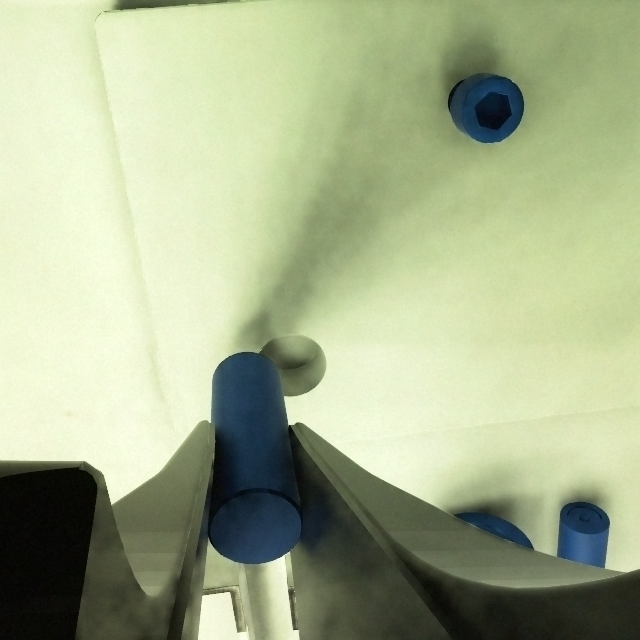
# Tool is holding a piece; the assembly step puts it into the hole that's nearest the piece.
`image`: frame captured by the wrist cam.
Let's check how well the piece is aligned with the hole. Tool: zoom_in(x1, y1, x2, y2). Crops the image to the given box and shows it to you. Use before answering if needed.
zoom_in(110, 300, 400, 590)
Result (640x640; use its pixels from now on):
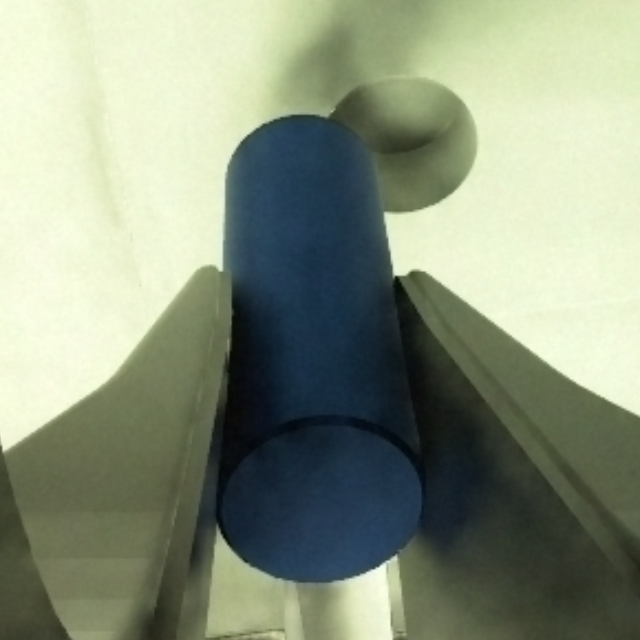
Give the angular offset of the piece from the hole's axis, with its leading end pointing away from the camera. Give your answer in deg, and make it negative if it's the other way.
+1
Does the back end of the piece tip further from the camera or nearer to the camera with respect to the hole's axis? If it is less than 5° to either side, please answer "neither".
neither
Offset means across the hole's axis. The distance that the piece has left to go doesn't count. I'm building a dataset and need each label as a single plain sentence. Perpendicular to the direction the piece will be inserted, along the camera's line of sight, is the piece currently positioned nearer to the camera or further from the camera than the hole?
It is positioned nearer to the camera.
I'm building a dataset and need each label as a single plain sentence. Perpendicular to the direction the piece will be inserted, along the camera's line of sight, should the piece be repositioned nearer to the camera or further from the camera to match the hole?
It should be repositioned further from the camera.
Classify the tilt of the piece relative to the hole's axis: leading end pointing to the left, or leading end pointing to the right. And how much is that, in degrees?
1° left
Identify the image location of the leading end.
(301, 179)
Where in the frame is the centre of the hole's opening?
(400, 145)
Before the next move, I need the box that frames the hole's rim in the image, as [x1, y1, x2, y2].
[321, 75, 476, 212]
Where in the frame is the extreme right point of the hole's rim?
(478, 138)
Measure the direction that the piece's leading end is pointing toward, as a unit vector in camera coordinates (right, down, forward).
[-0.13, -0.40, 0.91]
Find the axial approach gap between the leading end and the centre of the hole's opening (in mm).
10
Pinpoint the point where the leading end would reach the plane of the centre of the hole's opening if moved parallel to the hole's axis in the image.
(300, 133)
